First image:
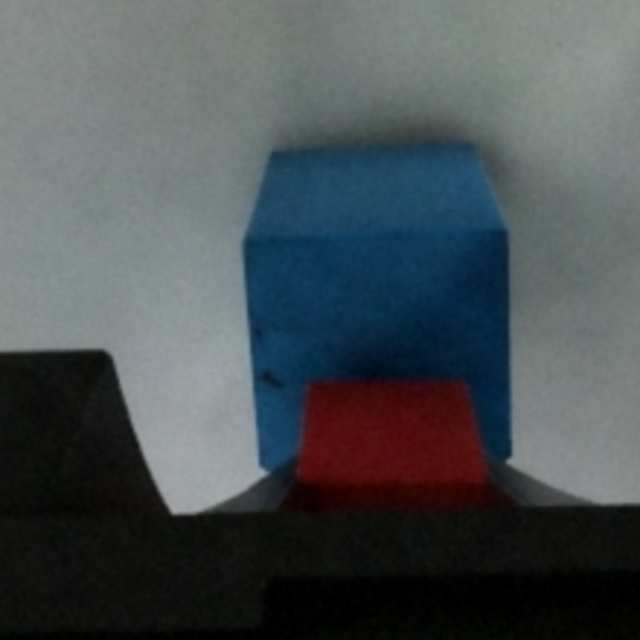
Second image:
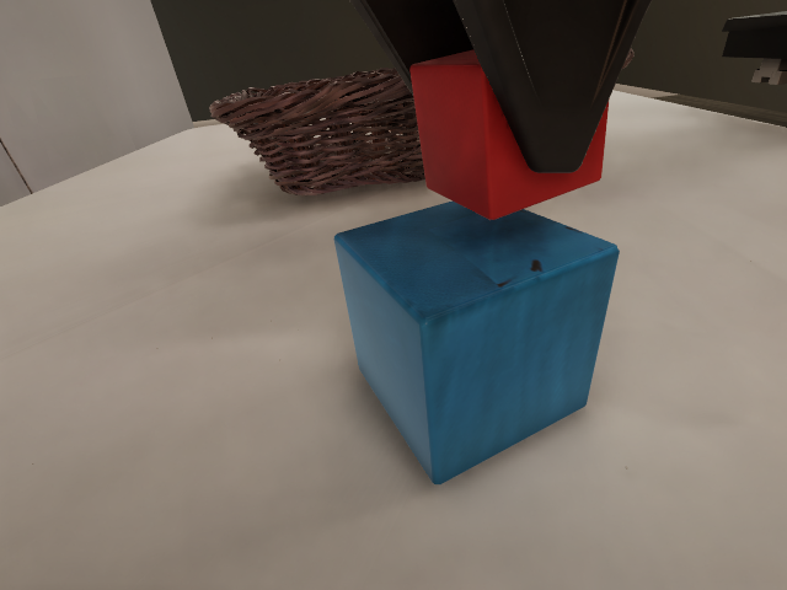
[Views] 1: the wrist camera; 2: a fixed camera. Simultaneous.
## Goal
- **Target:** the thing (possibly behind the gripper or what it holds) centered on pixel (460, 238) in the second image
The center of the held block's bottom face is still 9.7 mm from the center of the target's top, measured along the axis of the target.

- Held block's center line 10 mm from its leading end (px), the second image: (506, 142)
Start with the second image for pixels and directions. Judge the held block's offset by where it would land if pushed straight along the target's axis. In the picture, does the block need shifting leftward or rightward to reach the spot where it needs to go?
It needs shifting leftward.
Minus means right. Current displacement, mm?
-10.9 mm
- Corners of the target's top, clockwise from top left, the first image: (239, 239), (509, 227), (514, 466), (258, 475)
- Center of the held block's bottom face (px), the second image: (507, 185)
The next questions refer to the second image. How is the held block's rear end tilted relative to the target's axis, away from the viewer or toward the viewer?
Toward
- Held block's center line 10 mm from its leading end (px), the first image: (388, 492)
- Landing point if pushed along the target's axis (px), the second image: (505, 222)
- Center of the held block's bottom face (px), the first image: (387, 456)
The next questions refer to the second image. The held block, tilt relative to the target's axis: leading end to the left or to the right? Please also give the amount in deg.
3.2 degrees right
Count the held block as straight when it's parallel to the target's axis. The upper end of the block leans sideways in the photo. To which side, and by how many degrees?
Left, 3.2°
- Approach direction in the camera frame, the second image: [0.11, 0.84, 0.53]
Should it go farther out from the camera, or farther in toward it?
Farther in toward the camera, 8.8 mm.
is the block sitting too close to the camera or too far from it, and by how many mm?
too far from the camera, 8.8 mm
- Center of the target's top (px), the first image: (380, 355)
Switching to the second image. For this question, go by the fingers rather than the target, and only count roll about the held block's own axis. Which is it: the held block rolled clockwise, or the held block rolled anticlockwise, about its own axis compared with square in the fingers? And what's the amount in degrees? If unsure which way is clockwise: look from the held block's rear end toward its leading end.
0.8 degrees clockwise
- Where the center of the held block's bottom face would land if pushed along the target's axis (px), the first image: (385, 421)
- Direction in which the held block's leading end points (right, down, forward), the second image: [0.17, 0.82, 0.55]
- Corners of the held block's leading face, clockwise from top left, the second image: (425, 189), (519, 158), (602, 180), (491, 222)
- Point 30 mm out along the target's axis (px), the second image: (457, 102)
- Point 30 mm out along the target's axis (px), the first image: (384, 465)
